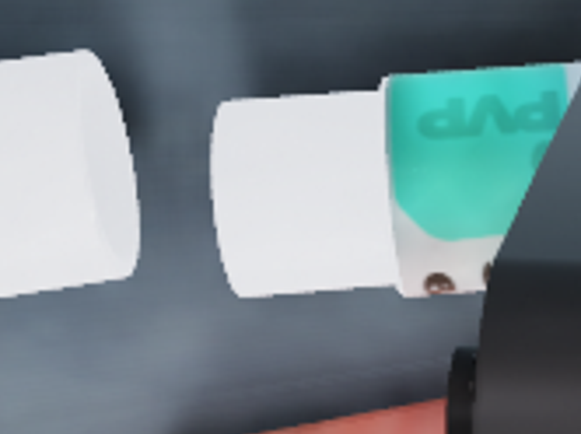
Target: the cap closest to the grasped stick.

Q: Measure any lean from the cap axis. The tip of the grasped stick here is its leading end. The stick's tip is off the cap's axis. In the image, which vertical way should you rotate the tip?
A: Down
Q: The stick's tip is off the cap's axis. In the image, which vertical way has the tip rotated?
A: Up
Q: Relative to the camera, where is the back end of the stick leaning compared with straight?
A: Toward the camera
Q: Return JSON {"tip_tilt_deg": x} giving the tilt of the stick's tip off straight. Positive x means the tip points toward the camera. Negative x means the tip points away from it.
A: {"tip_tilt_deg": -4}
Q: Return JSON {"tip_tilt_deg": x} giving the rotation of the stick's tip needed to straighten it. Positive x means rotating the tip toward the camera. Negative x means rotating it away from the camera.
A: {"tip_tilt_deg": 4}
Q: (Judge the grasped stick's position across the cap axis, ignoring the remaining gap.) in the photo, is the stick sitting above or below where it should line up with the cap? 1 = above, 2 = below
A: 2
